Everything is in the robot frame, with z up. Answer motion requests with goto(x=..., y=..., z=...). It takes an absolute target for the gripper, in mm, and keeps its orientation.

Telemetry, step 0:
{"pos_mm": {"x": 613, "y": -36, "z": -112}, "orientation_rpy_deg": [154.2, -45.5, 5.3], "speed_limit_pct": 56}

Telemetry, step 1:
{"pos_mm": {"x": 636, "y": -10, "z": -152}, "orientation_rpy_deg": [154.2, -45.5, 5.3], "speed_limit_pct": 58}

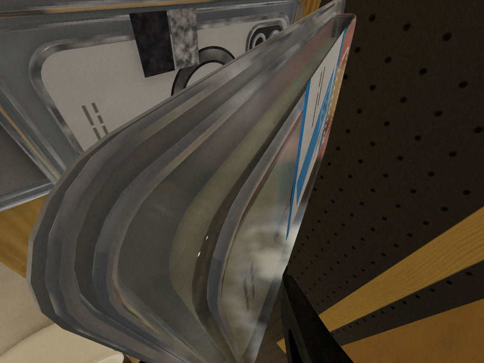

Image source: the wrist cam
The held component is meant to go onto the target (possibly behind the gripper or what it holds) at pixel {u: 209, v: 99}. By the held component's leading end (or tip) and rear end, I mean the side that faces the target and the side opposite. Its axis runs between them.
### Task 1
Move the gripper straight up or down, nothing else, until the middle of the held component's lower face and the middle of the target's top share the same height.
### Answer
goto(x=636, y=-10, z=-212)

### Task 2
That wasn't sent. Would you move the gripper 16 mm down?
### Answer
goto(x=636, y=-10, z=-168)

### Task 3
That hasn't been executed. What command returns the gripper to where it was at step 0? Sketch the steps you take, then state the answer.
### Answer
Now at {"x": 636, "y": -10, "z": -152}
Move by {"x": -23, "y": -26, "z": 40}
x: 636 - 23 = 613
y: -10 - 26 = -36
z: -152 + 40 = -112
Answer: goto(x=613, y=-36, z=-112)
